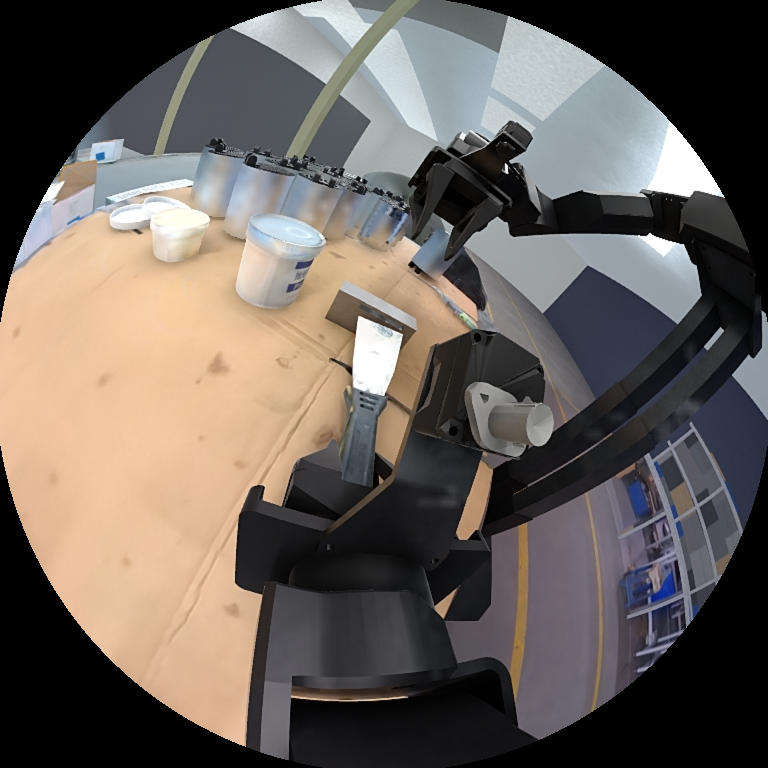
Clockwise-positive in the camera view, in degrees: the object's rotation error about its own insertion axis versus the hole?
-6°

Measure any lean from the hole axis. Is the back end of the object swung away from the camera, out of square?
Yes

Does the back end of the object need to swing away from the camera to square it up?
No
